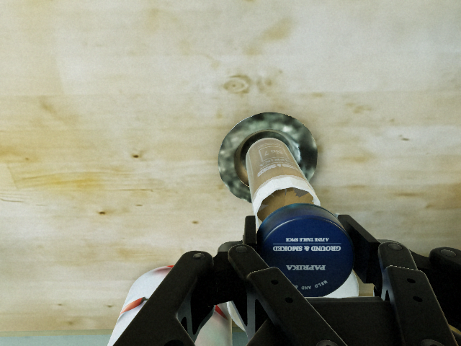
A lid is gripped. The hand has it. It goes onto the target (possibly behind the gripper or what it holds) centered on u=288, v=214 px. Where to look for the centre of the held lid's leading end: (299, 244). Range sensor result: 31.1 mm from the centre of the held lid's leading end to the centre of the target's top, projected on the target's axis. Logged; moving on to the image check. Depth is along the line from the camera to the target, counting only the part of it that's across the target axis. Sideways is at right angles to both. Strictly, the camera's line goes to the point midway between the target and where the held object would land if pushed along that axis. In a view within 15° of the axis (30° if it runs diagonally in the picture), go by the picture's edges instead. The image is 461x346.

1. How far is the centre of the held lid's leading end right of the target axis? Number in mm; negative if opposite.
0.2
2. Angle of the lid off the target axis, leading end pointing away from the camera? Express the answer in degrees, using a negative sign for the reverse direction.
10
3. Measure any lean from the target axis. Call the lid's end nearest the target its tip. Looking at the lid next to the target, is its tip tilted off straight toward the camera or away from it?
Its tip is tilted off away from the camera.
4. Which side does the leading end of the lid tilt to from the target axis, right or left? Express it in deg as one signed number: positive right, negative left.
0
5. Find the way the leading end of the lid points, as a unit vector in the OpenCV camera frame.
[0.05, -0.27, 0.96]
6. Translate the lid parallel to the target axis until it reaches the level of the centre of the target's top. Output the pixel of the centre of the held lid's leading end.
(288, 214)
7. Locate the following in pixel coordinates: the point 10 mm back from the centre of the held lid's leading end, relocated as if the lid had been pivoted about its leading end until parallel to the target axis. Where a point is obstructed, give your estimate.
(304, 256)
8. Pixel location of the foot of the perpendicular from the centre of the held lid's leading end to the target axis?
(299, 245)
